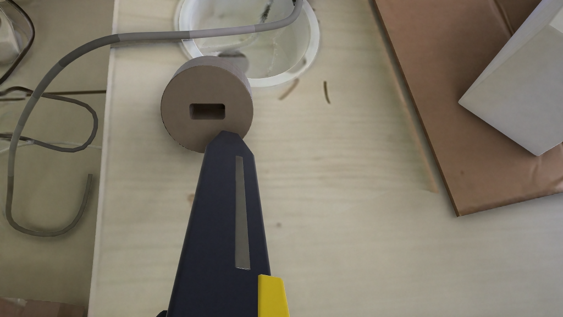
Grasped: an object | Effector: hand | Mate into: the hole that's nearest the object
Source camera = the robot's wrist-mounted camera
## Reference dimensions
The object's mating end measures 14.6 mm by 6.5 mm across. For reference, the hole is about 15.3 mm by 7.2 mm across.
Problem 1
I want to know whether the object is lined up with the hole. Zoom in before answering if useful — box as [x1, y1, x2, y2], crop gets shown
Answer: [170, 80, 290, 200]
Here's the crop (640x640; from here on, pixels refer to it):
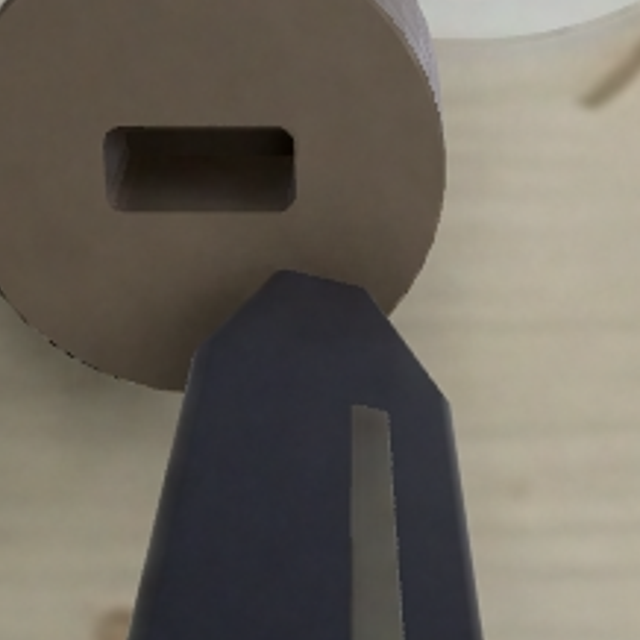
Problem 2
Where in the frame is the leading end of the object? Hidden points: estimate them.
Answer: (320, 291)
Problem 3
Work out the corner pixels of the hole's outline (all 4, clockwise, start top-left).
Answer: (101, 126), (294, 126), (296, 212), (106, 212)
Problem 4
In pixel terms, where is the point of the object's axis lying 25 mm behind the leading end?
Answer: (314, 415)
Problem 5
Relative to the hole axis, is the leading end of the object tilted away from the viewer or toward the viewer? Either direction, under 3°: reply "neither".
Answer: neither
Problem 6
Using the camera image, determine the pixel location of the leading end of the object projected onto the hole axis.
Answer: (196, 186)
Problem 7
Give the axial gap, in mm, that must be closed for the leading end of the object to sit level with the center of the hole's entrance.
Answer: 5 mm
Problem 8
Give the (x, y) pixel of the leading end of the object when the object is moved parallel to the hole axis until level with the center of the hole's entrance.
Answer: (321, 273)
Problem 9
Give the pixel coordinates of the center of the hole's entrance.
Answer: (200, 169)
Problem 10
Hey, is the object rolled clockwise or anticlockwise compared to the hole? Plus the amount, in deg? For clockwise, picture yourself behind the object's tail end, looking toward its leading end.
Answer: 15° clockwise
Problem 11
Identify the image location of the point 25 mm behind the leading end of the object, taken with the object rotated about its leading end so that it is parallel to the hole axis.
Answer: (312, 409)
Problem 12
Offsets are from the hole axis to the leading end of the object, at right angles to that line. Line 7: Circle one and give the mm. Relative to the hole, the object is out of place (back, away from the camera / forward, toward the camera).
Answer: Back, away from the camera, 7 mm
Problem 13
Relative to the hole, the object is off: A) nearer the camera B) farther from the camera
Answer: B
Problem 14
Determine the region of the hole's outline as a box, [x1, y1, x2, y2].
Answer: [101, 126, 296, 212]
